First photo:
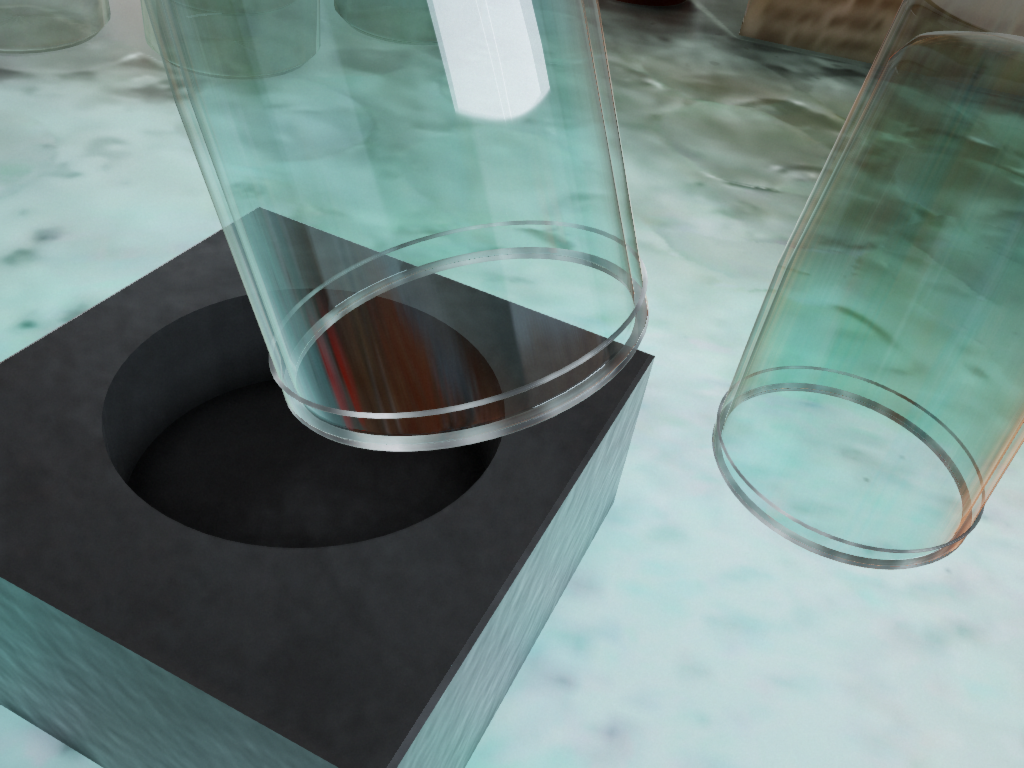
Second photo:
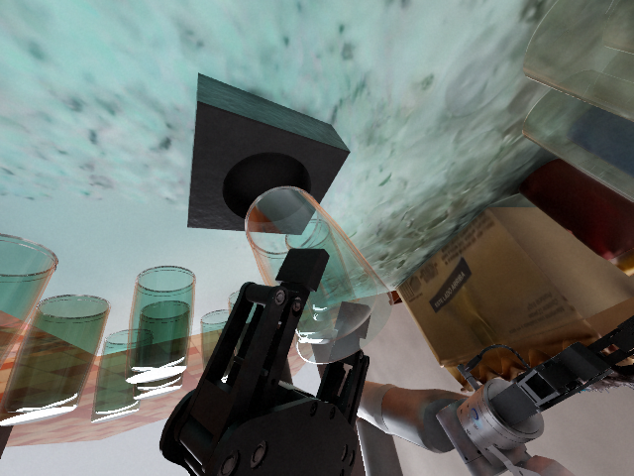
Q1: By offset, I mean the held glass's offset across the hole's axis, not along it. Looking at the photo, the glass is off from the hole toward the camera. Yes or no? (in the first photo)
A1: No

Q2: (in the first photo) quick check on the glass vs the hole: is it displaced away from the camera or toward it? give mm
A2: away from the camera, 4.4 mm

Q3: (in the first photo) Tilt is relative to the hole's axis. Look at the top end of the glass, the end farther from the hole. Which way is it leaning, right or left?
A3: Left

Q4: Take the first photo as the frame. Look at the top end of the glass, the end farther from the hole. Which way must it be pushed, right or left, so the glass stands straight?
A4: Right

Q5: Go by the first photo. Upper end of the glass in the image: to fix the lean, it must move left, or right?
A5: right

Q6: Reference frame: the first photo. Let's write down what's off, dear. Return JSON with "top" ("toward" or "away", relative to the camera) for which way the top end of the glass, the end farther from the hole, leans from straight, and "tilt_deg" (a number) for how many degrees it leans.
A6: {"top": "away", "tilt_deg": 8}

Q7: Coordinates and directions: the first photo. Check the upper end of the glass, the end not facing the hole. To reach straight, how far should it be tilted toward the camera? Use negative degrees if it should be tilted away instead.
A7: 8°

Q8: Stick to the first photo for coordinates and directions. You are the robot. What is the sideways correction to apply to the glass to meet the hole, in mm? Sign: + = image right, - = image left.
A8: -25.9 mm

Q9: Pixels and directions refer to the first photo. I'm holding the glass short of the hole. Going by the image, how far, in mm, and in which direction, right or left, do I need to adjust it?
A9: 25.9 mm, left
